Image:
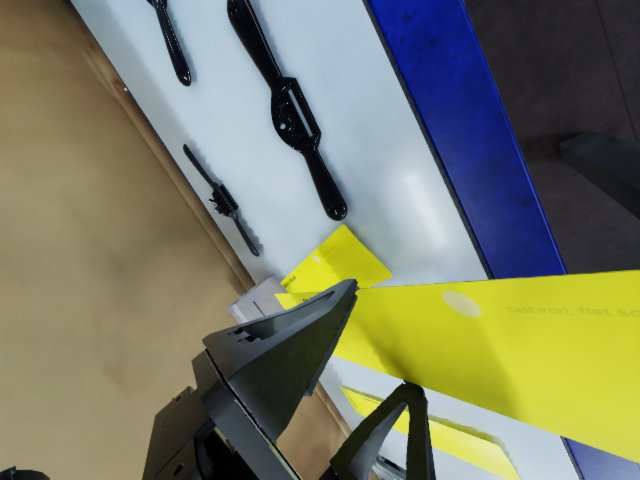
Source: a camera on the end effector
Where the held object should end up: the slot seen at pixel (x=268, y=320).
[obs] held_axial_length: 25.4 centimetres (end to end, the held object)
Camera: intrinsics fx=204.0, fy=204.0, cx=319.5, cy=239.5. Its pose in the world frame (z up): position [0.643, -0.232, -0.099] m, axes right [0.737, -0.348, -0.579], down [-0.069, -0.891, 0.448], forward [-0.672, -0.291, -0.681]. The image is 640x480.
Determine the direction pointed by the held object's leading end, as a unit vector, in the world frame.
[-0.96, -0.25, -0.12]
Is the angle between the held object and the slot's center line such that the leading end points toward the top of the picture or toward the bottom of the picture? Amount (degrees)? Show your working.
Leading end at [292, 320]
50 mm back along its center line: [317, 325]
If it were straight, that would be at [319, 317]
The difference has a component of 7.0 px toward the bottom of the picture
At about 1.16 px/mm, that's 7.0 / 1.16 = 6.0 mm
Its tail end leans asin(6.0 / 50) = 7° that way, so its leading end points toward the top of the picture
Final answer: Up, 7 degrees
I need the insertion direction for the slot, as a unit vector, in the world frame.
[-0.95, -0.32, 0.00]
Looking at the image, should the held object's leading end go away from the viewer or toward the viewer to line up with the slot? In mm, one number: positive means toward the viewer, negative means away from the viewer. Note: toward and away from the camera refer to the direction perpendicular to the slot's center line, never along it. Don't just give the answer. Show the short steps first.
Leading end at [292, 320], slot at [268, 320]
Gap along the axis ≈ 113.2 mm
Pushed straight in, it lands at [256, 325]
Its miss has a component of 12.0 px toward the viewer
Scale that way ≈ 0.63 px/mm
Offset = 12.0 / 0.63 = 19.0 mm
Final answer: -19.0
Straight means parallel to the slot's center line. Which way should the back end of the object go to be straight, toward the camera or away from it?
Away from the camera, by 4°.
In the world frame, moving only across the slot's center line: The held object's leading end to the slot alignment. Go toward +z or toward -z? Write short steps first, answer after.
Move toward the bottom of the picture ≈ -4.8 mm, along [0.26, -0.77, 0.58]
Move away from the viewer ≈ 19.1 mm, along [0.18, -0.55, -0.82]
z: -4.8 × 0.58 + 19.1 × -0.82 = -18.4 mm
Final answer: -z
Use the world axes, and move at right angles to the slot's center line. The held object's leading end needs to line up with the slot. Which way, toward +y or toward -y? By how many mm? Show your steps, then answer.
Move toward the bottom of the picture ≈ -4.8 mm, along [0.26, -0.77, 0.58]
Move away from the viewer ≈ 19.1 mm, along [0.18, -0.55, -0.82]
y: -4.8 × -0.77 + 19.1 × -0.55 = -6.8 mm
Final answer: -y, 6.8 mm
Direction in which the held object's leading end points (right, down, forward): [-0.55, 0.24, 0.80]
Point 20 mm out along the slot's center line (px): [273, 319]
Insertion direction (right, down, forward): [-0.59, 0.35, 0.73]
